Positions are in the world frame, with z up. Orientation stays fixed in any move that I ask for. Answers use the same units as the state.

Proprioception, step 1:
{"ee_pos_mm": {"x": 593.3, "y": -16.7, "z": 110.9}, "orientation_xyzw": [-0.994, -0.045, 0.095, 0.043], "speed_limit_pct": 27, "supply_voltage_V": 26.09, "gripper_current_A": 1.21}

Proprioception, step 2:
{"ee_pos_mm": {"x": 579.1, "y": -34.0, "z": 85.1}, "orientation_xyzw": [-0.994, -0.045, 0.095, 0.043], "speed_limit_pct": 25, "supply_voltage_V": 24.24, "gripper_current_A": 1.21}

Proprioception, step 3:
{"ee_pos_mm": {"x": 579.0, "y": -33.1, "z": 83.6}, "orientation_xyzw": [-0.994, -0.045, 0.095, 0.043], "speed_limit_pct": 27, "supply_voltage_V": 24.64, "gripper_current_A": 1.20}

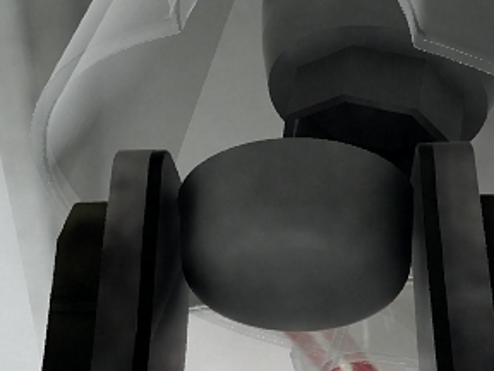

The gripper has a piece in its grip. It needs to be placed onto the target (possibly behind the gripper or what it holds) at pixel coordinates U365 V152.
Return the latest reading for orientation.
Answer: [-0.994, -0.045, 0.095, 0.043]
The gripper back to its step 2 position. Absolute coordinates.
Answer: {"x": 579.1, "y": -34.0, "z": 85.1}
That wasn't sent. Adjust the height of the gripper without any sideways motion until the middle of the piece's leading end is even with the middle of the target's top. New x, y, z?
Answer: {"x": 579.0, "y": -33.1, "z": 72.1}
